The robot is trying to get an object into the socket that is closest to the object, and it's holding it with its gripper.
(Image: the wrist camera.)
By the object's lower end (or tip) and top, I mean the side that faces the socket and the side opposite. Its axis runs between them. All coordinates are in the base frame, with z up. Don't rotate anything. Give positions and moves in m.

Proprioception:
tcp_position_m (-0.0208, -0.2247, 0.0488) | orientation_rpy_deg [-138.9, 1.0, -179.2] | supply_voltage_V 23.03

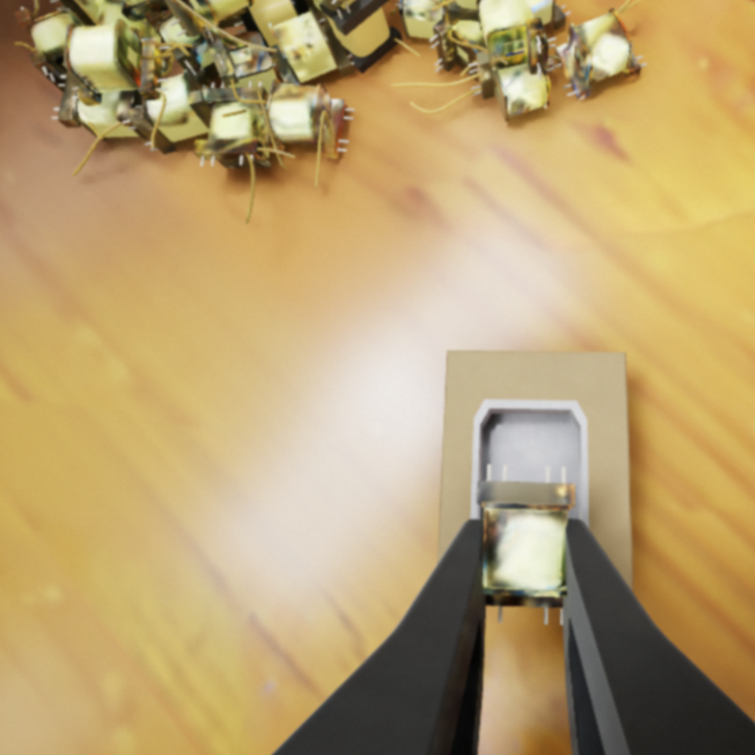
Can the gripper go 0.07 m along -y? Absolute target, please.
(-0.0208, -0.2947, 0.0488)
